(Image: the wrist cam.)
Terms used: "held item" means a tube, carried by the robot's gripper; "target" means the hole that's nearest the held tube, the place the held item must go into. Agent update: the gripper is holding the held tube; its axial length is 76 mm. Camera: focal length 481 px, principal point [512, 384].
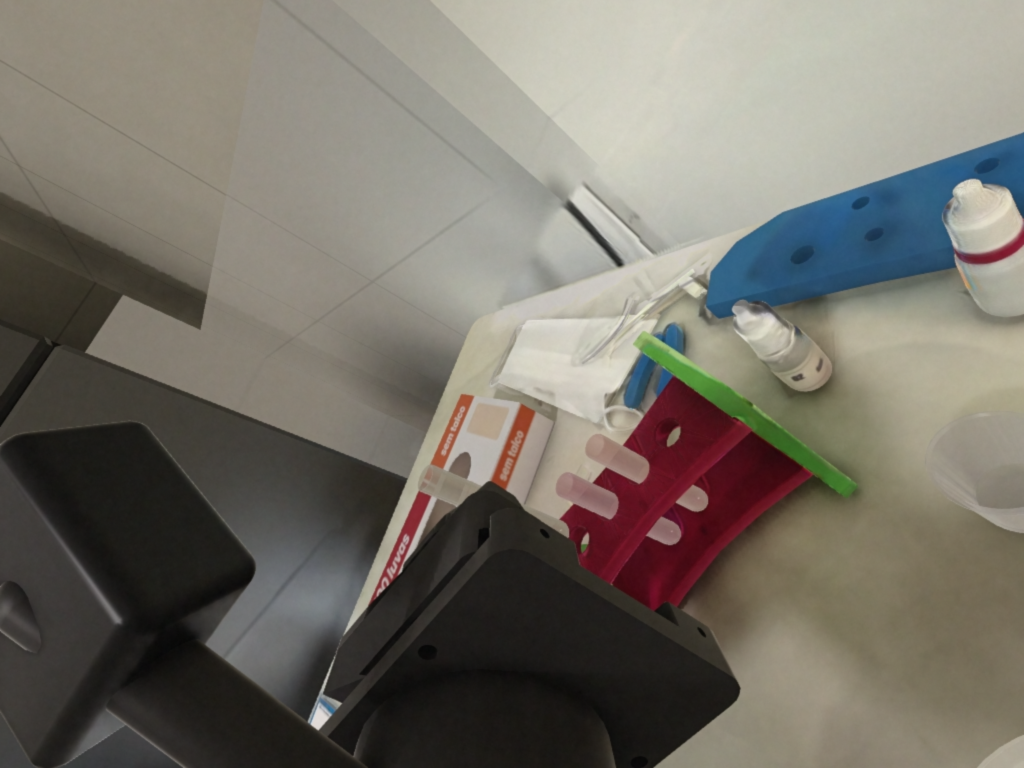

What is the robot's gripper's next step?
Move the tube 5.7 mm toward the camera. Then slide it straight in.
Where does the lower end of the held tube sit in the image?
[565, 535]
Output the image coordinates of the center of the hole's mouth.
[577, 540]
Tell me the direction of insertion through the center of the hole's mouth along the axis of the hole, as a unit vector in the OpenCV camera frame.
[0.76, 0.43, 0.49]
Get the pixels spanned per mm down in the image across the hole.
2.3
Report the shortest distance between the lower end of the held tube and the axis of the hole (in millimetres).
5.7 mm
